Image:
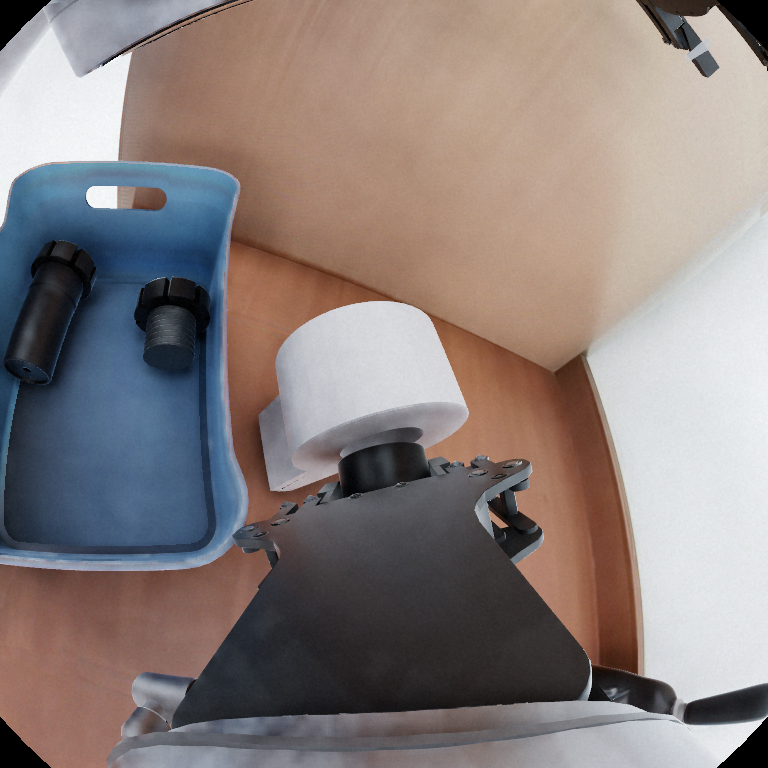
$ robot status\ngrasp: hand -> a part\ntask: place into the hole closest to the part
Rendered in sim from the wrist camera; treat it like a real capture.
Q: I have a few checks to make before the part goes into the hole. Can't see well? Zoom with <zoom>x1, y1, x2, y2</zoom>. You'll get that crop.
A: <zoom>280, 400, 440, 560</zoom>
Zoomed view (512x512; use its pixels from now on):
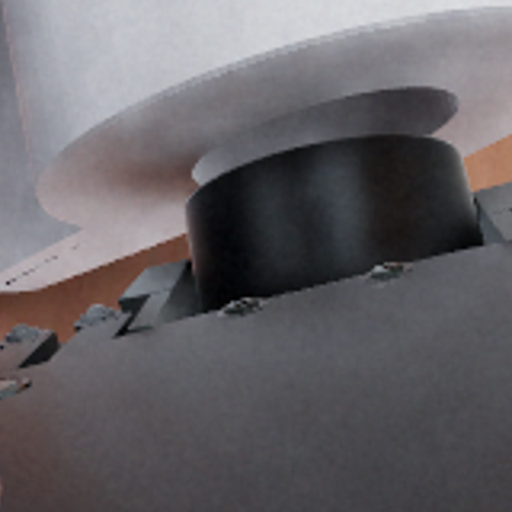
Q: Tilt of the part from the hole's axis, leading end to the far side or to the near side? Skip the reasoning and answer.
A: far side
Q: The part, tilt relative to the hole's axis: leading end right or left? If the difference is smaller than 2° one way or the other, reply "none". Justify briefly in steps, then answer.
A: Leading end at (323, 186)
10 mm back along its center line: (336, 248)
If it were straight, that would be at (340, 248)
The difference has a component of 4.3 px left
At about 6.68 px/mm, that's 4.3 / 6.68 = 0.6 mm
Its back end leans asin(0.6 / 10) = 3° that way, so its leading end points right
Answer: right
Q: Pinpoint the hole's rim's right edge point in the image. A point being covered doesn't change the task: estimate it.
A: (459, 104)
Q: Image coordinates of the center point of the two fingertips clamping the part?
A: (343, 278)
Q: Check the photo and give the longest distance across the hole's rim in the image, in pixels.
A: 276 px
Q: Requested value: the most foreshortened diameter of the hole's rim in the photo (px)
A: 73 px
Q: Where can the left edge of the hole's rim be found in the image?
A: (194, 180)
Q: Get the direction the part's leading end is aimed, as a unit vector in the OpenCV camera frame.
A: [-0.20, -0.85, 0.48]
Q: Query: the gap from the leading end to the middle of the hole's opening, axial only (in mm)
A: 7.8 mm
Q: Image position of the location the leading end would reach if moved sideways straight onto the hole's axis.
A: (341, 189)
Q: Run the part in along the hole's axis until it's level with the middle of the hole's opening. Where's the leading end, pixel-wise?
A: (309, 139)
